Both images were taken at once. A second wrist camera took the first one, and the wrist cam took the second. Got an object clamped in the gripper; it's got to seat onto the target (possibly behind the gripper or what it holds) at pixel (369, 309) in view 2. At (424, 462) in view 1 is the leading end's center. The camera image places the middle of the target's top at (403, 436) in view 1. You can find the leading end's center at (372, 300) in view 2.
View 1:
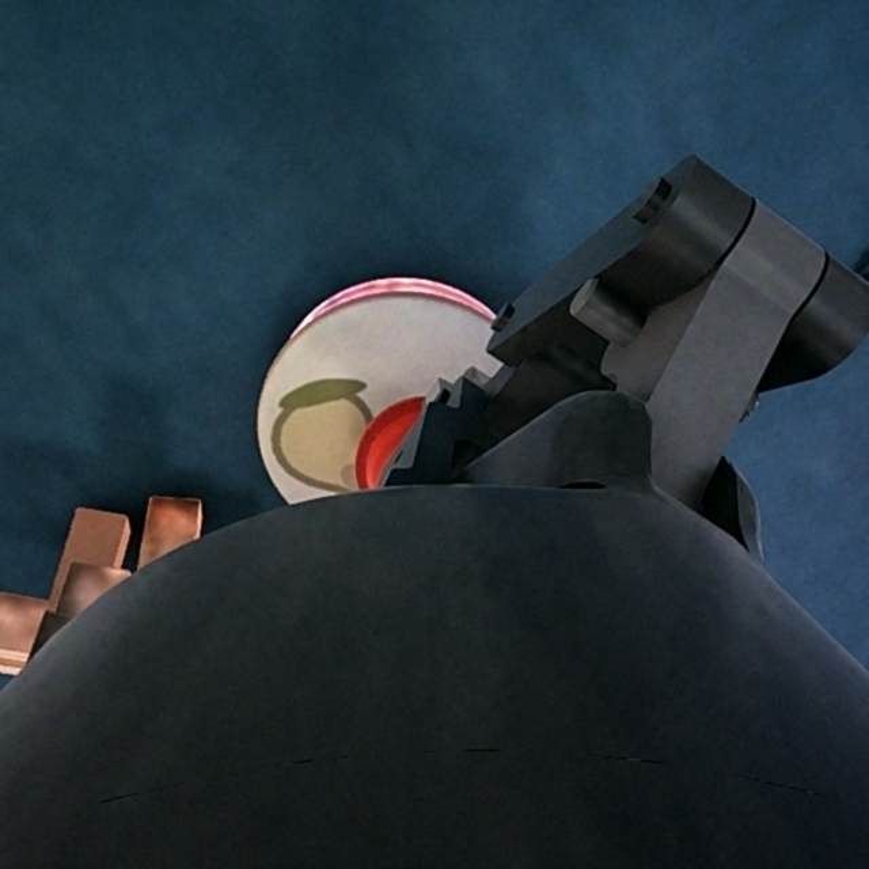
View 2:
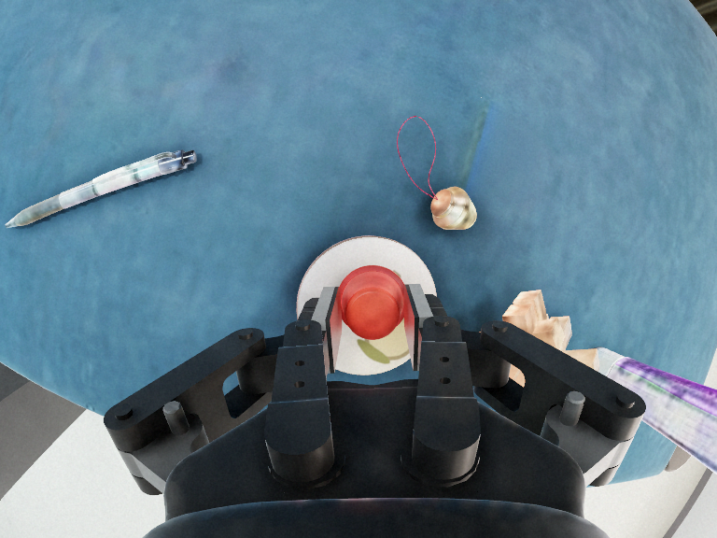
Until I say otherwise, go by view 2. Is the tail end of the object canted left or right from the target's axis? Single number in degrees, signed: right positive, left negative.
-11
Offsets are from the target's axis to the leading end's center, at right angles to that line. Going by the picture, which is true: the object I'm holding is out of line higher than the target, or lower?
higher
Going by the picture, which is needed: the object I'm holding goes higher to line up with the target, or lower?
lower
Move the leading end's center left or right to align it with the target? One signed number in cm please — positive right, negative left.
+0.02
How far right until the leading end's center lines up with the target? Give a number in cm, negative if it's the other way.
+0.02
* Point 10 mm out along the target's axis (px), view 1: (403, 457)
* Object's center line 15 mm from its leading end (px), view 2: (372, 308)
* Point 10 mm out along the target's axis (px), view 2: (374, 314)
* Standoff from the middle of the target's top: 0.69 cm
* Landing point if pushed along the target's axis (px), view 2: (369, 297)
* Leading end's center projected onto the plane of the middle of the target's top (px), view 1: (423, 448)
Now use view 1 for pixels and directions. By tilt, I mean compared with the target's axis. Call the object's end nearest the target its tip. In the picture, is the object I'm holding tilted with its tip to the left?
Yes
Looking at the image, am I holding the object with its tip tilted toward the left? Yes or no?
Yes
